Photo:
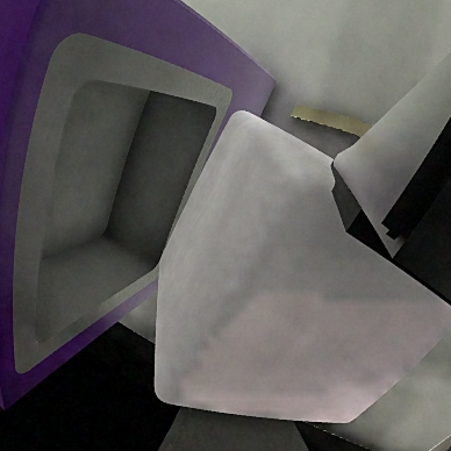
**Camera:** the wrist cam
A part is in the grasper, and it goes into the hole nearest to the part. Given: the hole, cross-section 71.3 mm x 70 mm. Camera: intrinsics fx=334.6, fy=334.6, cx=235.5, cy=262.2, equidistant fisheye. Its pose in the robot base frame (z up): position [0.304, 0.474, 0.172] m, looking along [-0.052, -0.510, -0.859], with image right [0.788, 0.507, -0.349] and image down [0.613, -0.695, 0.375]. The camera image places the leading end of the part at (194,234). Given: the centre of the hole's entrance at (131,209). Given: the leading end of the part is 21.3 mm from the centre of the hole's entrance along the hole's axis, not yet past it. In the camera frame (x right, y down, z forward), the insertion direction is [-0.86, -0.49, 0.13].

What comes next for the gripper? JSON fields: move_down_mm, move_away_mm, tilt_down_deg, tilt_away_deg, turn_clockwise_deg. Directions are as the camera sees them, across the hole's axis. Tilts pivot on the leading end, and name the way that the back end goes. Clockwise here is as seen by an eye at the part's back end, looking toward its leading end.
{"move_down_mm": 2.9, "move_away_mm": 0.5, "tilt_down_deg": 10, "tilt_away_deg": -30, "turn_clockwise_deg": 2}
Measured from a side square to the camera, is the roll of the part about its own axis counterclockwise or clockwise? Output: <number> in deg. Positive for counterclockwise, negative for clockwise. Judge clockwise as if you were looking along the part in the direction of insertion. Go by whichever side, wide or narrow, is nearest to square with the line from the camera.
27
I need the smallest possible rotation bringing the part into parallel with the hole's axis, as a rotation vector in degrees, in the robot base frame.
[5, -30, 6]
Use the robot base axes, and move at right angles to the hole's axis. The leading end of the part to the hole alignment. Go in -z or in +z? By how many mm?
+z, 1.0 mm
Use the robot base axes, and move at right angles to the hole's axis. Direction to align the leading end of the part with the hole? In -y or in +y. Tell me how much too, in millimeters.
-y, 2.7 mm
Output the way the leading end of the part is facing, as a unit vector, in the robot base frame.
[-0.86, -0.04, 0.51]
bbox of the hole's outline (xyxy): [34, 77, 219, 348]
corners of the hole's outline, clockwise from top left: (78,77), (219,107), (157,267), (34,348)
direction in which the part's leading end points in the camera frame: [-0.87, -0.31, -0.37]
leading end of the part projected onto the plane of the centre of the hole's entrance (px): (135,201)
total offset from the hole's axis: 2.9 mm
